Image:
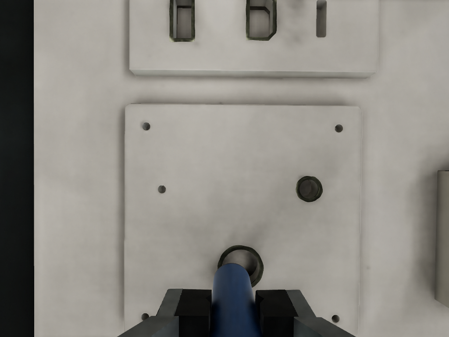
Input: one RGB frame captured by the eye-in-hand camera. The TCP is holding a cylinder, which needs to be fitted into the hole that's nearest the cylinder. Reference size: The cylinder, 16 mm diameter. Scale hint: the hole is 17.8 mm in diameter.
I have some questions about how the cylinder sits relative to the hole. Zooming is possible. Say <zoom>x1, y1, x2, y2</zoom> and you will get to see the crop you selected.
<zoom>170, 197, 310, 337</zoom>
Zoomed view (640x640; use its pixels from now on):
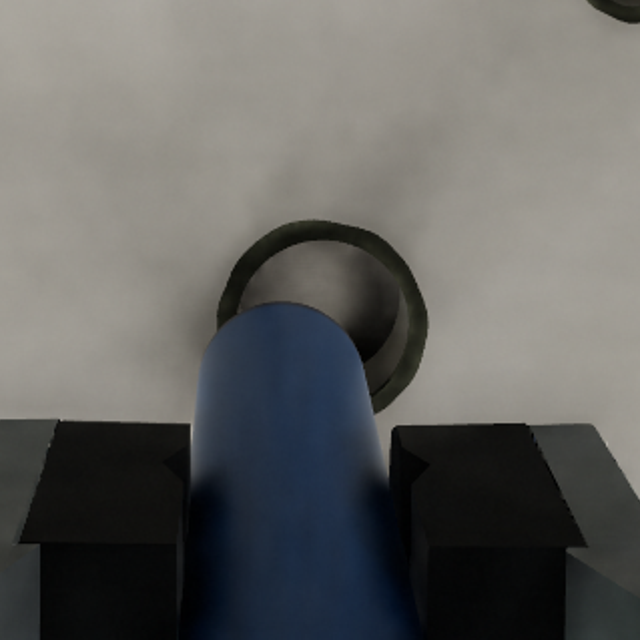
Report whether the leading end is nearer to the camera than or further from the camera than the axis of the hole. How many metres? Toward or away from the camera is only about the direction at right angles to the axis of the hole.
0.0015 m further
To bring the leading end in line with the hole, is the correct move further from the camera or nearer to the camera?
Nearer
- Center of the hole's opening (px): (322, 326)
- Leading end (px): (281, 382)
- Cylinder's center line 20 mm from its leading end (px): (289, 500)
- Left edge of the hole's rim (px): (236, 336)
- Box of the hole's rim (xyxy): [238, 240, 408, 412]
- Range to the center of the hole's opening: 12.5 cm
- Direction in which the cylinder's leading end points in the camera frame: [0.00, -0.01, 1.00]
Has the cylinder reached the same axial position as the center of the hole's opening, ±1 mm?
No
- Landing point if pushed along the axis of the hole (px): (278, 346)
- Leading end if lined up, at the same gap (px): (328, 361)
